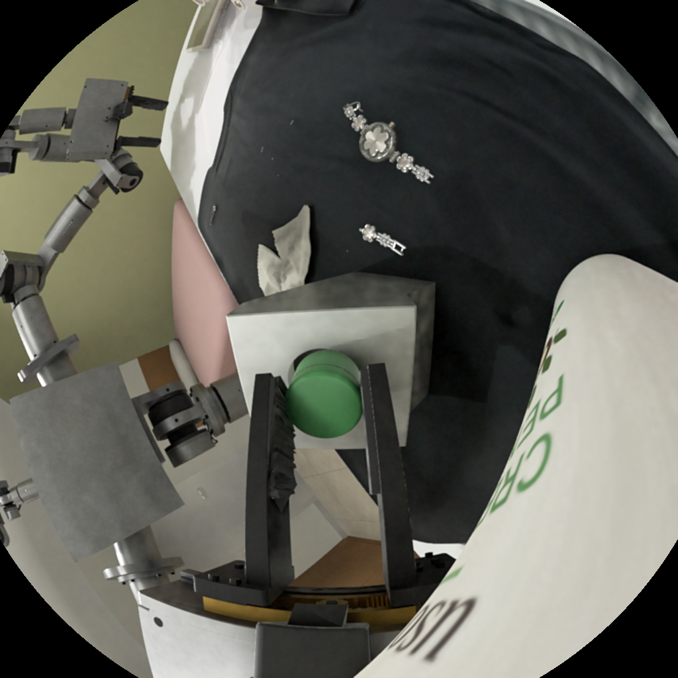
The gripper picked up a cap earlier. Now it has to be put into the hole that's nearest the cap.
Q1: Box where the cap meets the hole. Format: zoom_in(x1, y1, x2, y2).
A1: zoom_in(240, 310, 410, 480)
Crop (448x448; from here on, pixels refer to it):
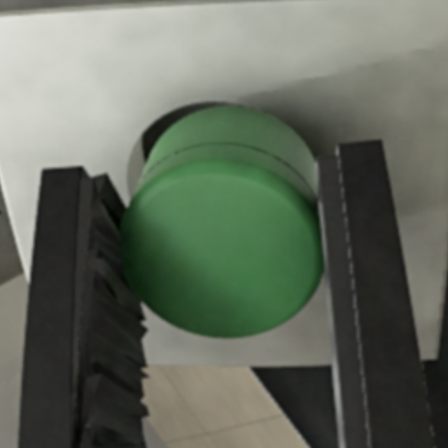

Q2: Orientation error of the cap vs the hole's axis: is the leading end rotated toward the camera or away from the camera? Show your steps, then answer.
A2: If it were straight, the cap would be seen about 32° from end-on
It's seen about 26° from end-on
Its back end leans 32 - 26 = 6° toward the camera, so its leading end points away from the camera
=> away

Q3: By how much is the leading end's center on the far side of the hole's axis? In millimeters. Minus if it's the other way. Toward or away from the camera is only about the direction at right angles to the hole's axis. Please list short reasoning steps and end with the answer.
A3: Leading end at (231, 188), hole at (219, 187)
Gap along the axis ≈ 3.1 mm
Pushed straight in, it lands at (233, 179)
Its miss has a component of 9.6 px toward the camera
Scale that way ≈ 4.55 px/mm
Offset = 9.6 / 4.55 = 2.1 mm
=> -2.1

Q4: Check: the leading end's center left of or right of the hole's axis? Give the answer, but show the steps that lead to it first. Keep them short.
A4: Leading end at (231, 188), hole at (219, 187)
Gap along the axis ≈ 3.1 mm
Pushed straight in, it lands at (233, 179)
Its miss has a component of 12.7 px right
Scale that way ≈ 5.35 px/mm
Offset = 12.7 / 5.35 = 2.4 mm
=> right
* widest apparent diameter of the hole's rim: 188 px
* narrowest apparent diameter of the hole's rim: 159 px
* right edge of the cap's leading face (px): (318, 201)
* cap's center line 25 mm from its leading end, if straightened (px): (219, 272)
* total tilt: 6°
